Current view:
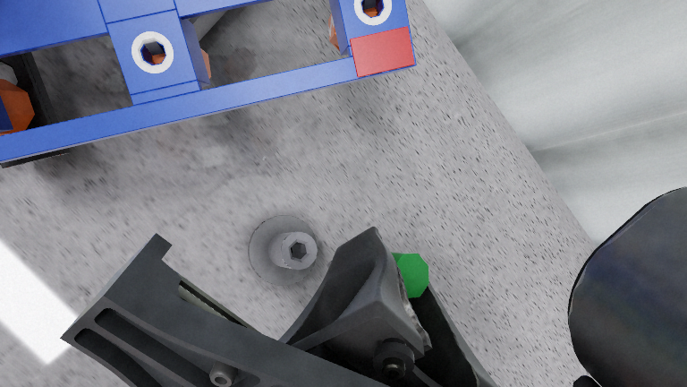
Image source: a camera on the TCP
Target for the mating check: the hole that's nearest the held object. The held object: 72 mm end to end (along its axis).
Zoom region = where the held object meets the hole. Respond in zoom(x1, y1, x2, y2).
zoom(280, 220, 380, 320)
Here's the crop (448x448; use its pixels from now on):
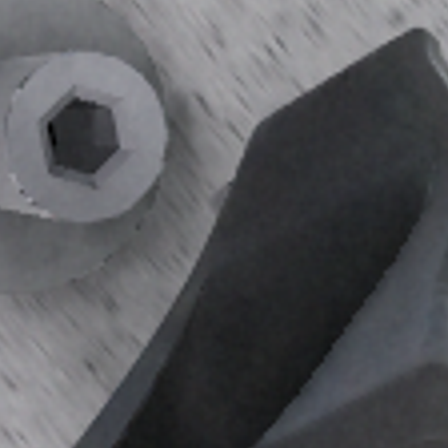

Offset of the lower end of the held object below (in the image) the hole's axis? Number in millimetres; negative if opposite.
6.5

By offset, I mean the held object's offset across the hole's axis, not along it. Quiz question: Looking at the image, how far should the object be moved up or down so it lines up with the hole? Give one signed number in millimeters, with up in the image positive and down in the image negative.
+6.5 mm

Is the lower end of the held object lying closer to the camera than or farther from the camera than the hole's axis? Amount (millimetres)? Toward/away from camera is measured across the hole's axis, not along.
9.5 mm farther

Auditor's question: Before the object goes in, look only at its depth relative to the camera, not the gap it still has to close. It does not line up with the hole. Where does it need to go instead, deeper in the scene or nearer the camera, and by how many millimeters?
Nearer the camera, 9.5 mm

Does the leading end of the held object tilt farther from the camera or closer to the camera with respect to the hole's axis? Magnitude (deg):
Can't tell exactly from this view: probably between 25° closer and 36° farther. A closer look or another angle would help.

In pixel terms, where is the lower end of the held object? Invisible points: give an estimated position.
[220, 203]

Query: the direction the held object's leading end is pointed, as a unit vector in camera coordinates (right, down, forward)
[-0.45, 0.11, 0.89]

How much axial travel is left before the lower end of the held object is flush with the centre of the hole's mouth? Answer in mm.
25.8 mm

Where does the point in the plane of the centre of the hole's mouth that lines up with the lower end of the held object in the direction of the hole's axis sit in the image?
[151, 194]
